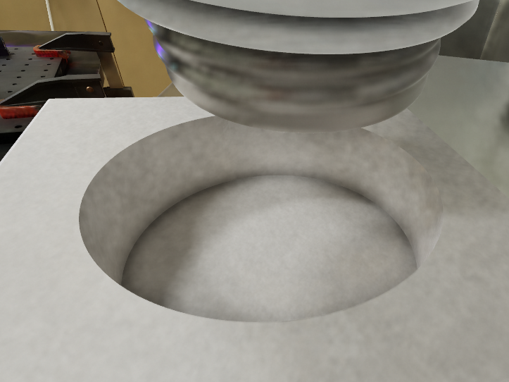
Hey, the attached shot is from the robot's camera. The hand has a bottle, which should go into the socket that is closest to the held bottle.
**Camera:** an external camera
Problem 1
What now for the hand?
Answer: Tilt the bottle's rear end 2.2° right and 10.1° away from the camera, pivoting on its lower end. Move the bottle 5.6 mm left and 15.6 mm towards the camera. Then guide it straight in.
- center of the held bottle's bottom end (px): [302, 59]
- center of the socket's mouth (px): [278, 178]
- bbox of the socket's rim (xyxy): [79, 111, 443, 321]
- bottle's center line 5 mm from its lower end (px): [302, 35]

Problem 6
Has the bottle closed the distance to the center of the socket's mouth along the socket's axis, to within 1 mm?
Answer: no
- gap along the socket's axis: 22.2 mm
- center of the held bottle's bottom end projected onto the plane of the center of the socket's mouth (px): [300, 147]
